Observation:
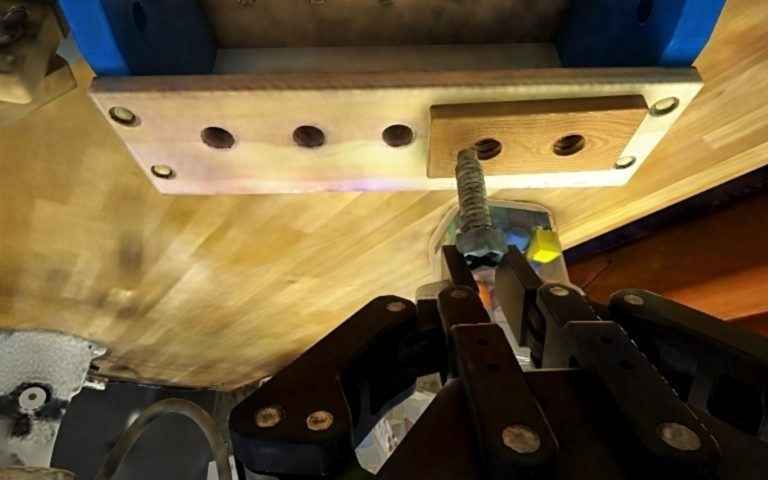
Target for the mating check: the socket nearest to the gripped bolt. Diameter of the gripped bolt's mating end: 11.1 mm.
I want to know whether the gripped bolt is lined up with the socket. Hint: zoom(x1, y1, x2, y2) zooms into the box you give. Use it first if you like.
zoom(390, 80, 550, 240)
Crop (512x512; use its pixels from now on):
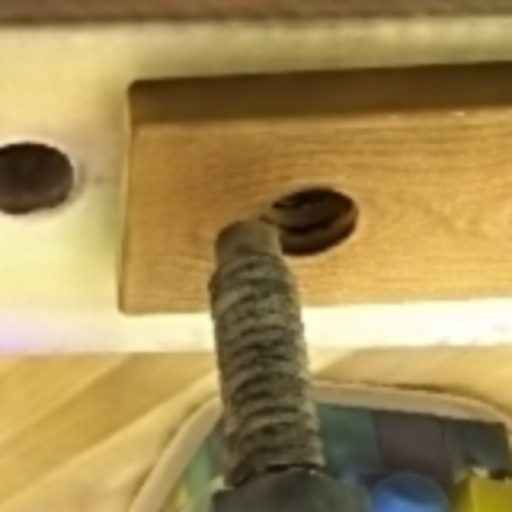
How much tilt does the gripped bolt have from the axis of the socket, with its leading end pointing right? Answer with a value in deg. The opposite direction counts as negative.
+1
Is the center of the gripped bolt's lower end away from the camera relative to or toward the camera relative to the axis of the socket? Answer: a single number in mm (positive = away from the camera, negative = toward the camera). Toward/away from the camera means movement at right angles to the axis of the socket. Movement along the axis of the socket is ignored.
-7
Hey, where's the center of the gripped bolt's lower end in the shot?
(245, 237)
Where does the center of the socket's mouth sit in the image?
(307, 224)
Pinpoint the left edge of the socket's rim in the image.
(257, 234)
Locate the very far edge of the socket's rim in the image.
(311, 254)
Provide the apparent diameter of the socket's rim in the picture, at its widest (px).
102 px
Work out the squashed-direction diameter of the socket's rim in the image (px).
62 px
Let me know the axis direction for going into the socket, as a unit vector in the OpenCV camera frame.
[-0.03, -0.87, 0.49]
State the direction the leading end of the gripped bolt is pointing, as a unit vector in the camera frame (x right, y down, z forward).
[-0.01, -0.87, 0.49]
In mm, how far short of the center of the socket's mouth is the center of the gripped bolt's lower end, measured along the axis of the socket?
6 mm
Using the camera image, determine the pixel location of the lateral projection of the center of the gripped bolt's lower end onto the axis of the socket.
(313, 259)
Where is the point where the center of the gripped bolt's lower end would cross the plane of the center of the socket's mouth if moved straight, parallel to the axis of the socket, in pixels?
(240, 202)
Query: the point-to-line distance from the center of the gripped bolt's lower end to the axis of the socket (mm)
11 mm
